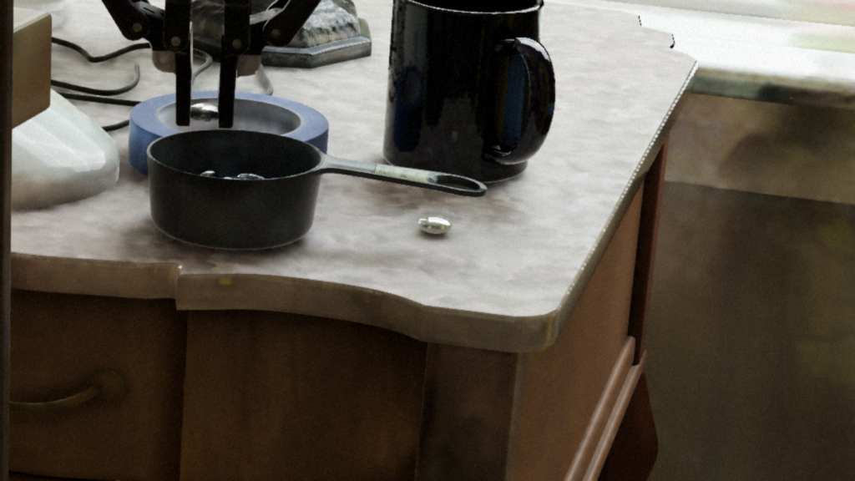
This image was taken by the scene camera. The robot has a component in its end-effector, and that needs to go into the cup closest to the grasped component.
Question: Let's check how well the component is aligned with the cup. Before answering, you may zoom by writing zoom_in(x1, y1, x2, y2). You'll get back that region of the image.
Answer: zoom_in(0, 0, 390, 390)
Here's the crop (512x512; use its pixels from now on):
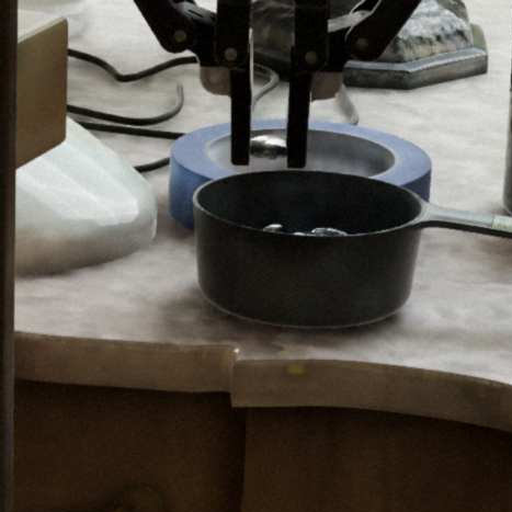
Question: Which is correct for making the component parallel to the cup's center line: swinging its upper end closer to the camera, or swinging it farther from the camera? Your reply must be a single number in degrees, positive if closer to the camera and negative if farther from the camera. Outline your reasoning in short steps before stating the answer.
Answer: If it were straight, the component would be seen about 74° from end-on
It's seen about 74° from end-on
Its upper end leans 74 - 74 = 0°
=> 0
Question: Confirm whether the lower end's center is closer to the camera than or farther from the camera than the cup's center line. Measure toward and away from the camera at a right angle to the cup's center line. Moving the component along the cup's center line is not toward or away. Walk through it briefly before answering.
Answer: Lower end at (269, 157), cup at (309, 202)
Gap along the axis ≈ 19.8 mm
Pushed straight in, it lands at (267, 208)
Its miss has a component of 9.0 px closer to the camera
Scale that way ≈ 0.78 px/mm
Offset = 9.0 / 0.78 = 11.5 mm
=> closer
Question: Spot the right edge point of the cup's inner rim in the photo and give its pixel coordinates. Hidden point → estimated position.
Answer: (421, 208)
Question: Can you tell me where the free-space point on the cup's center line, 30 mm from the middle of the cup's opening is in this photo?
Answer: (314, 125)
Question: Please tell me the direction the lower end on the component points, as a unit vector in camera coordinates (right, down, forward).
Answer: [-0.07, 0.95, 0.32]
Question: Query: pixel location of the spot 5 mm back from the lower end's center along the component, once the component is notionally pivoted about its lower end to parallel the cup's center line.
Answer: (270, 144)
